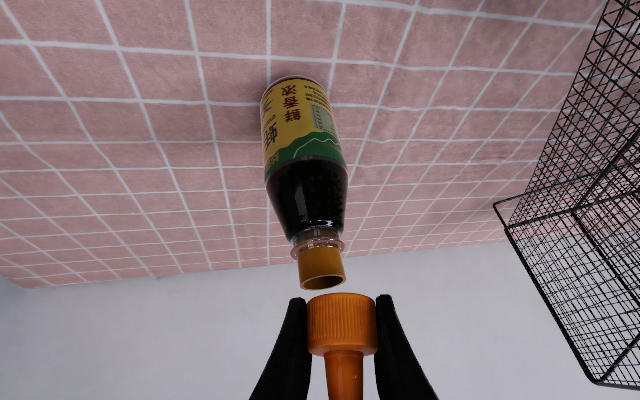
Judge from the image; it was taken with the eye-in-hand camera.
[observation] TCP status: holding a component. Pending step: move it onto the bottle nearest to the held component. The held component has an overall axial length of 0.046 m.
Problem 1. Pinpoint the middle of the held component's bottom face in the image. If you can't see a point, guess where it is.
(340, 304)
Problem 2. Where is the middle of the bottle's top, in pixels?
(323, 282)
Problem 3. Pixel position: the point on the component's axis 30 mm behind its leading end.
(344, 381)
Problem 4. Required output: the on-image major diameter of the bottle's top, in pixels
47 px
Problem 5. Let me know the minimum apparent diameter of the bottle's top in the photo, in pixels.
14 px
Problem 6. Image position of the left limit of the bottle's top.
(299, 287)
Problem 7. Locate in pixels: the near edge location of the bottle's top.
(321, 275)
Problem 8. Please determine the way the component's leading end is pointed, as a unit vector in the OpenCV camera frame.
[0.00, -0.79, 0.61]
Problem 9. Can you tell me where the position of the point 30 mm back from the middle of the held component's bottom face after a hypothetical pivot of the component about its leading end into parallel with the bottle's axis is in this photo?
(355, 380)
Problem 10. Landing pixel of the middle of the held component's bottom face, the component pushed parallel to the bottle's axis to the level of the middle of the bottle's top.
(334, 270)
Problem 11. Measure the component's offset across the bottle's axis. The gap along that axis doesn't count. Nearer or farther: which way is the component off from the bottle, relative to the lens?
Nearer
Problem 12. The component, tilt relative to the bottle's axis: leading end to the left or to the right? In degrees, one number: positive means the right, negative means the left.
8.4
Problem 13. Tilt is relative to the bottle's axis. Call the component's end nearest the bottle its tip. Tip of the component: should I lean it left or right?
Left.
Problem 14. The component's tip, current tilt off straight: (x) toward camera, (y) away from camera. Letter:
y
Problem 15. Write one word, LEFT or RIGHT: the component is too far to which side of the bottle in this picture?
RIGHT
